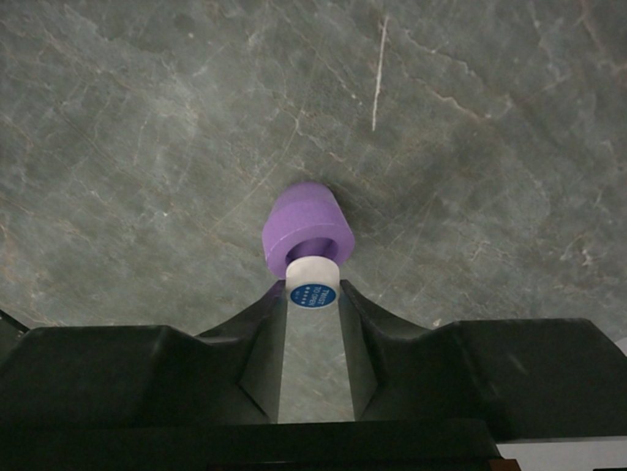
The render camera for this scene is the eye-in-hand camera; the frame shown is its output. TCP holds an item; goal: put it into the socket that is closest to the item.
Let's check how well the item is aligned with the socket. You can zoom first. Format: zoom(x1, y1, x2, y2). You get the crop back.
zoom(260, 210, 370, 320)
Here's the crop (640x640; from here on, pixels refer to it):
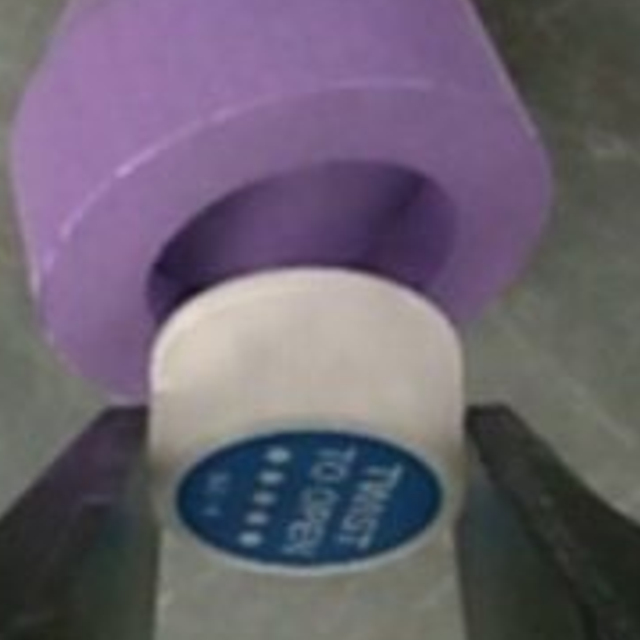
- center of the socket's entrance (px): (304, 266)
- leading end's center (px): (306, 364)
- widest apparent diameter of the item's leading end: 307 px
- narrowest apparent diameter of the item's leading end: 179 px
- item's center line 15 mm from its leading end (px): (309, 497)
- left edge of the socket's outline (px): (149, 317)
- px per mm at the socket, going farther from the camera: 5.4
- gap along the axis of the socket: 0.009 m
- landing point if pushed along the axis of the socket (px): (284, 295)
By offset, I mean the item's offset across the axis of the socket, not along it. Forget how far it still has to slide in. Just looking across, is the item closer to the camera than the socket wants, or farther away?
farther away
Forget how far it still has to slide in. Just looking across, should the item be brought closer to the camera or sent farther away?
closer
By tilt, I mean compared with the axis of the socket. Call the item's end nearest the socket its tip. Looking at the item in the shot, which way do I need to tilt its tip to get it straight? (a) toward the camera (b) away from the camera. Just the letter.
a
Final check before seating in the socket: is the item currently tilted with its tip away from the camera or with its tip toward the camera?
It is tilted with its tip 7° away from the camera.
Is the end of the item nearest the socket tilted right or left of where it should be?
right
